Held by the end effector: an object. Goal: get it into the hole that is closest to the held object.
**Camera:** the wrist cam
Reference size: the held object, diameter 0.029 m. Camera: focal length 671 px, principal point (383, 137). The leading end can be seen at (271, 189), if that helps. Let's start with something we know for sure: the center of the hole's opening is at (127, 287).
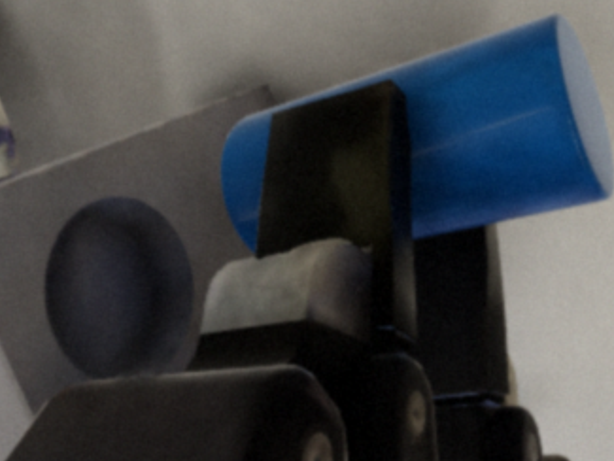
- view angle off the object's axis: 54°
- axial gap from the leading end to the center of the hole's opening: 25 mm
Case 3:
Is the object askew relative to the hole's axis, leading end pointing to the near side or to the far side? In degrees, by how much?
far side, 1°
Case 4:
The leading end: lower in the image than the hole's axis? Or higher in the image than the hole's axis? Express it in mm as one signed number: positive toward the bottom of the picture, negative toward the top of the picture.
-12
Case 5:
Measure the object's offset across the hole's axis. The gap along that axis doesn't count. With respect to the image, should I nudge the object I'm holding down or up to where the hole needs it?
down
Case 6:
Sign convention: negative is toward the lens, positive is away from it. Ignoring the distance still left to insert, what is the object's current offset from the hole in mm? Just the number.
15
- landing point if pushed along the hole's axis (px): (174, 214)
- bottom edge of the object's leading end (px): (288, 264)
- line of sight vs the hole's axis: 43°
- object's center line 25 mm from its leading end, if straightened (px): (387, 159)
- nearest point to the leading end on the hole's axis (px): (233, 265)
